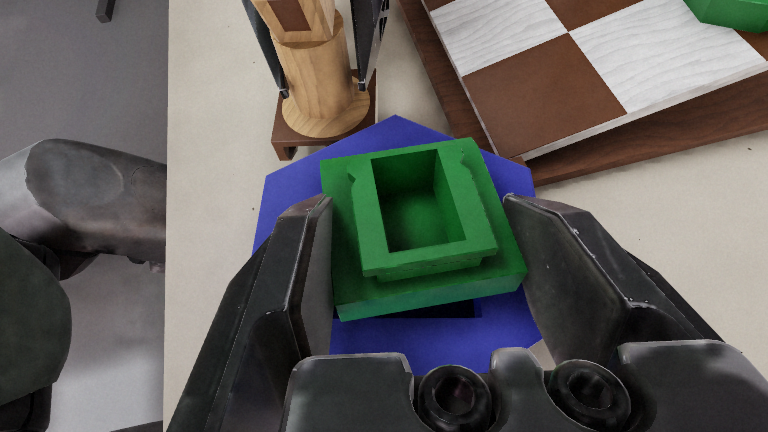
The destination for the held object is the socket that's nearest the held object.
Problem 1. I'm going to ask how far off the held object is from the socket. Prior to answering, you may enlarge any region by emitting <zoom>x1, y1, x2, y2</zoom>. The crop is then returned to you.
<zoom>230, 60, 560, 390</zoom>
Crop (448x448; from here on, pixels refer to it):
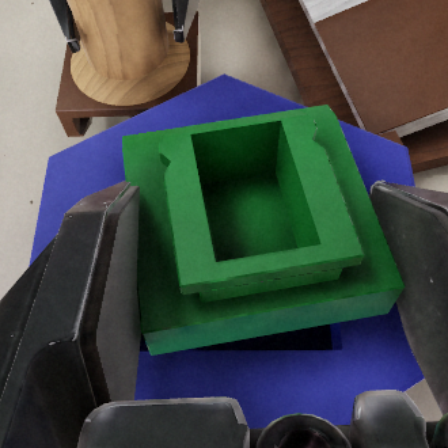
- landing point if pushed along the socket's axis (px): [246, 245]
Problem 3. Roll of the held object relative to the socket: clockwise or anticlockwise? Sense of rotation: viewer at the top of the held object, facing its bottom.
anticlockwise
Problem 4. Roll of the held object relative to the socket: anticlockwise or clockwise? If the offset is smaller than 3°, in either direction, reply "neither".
anticlockwise
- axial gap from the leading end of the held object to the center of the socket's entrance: 6.5 mm
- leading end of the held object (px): [246, 231]
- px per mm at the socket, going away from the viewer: 4.2
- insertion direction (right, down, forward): [0.06, 0.47, 0.88]
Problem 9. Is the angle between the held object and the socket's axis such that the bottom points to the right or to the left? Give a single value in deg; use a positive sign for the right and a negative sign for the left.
-1
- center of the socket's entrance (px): [225, 245]
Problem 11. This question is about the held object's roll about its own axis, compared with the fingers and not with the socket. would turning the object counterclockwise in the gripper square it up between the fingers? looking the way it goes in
no
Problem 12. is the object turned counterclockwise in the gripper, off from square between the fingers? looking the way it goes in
yes
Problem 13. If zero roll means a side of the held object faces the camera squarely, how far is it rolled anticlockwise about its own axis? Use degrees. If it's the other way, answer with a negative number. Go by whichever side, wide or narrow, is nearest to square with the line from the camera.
+14
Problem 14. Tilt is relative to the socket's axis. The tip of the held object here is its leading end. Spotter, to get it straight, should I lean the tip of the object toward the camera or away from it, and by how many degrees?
Away from the camera, 4°
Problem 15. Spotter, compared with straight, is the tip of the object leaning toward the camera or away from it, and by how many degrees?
Toward the camera, 4°
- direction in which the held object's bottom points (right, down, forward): [0.04, 0.54, 0.84]
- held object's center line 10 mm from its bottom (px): [247, 205]
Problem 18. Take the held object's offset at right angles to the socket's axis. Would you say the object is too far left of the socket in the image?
No
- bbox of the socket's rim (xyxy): [111, 155, 342, 351]
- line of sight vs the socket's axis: 25°
